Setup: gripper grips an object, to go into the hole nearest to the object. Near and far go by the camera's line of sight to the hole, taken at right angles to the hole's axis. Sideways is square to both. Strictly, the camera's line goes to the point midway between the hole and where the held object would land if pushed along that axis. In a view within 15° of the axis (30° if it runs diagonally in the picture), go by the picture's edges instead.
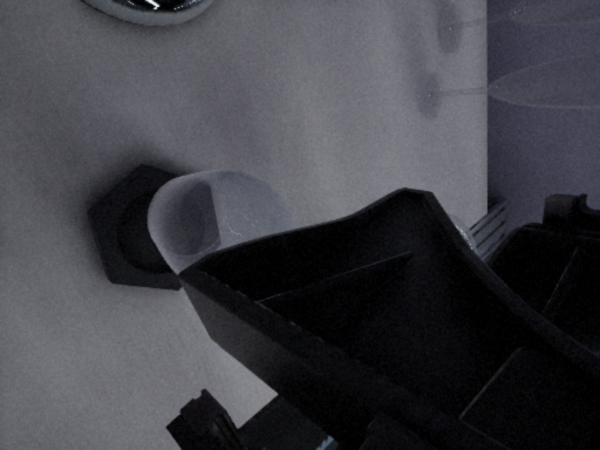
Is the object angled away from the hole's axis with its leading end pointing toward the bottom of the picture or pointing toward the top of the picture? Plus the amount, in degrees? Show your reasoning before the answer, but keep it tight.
Leading end at (190, 217)
50 mm back along its center line: (222, 230)
If it were straight, that would be at (222, 230)
The difference has a component of 0.7 px toward the bottom of the picture
At about 1.56 px/mm, that's 0.7 / 1.56 = 0.4 mm
Its back end leans asin(0.4 / 50) = 0° that way
Answer: 0°
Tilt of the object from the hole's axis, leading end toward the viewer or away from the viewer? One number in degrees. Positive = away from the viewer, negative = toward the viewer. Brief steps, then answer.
Leading end at (190, 217)
50 mm back along its center line: (222, 230)
If it were straight, that would be at (222, 230)
The difference has a component of 0.1 px toward the viewer
At about 1.35 px/mm, that's 0.1 / 1.35 = 0.1 mm
Its back end leans asin(0.1 / 50) = 0° that way
Answer: 0
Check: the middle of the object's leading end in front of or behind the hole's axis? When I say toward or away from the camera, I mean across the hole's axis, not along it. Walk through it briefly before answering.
Leading end at (190, 217), hole at (164, 231)
Gap along the axis ≈ 16.4 mm
Pushed straight in, it lands at (181, 213)
Its miss has a component of 6.5 px away from the viewer
Scale that way ≈ 1.24 px/mm
Offset = 6.5 / 1.24 = 5.2 mm
Answer: behind
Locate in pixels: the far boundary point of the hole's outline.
(200, 247)
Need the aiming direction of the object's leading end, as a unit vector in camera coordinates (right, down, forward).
[-0.64, -0.19, 0.74]
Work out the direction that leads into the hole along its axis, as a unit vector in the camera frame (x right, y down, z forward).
[-0.65, -0.18, 0.74]
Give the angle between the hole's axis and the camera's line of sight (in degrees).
24°
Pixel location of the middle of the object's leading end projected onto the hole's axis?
(172, 236)
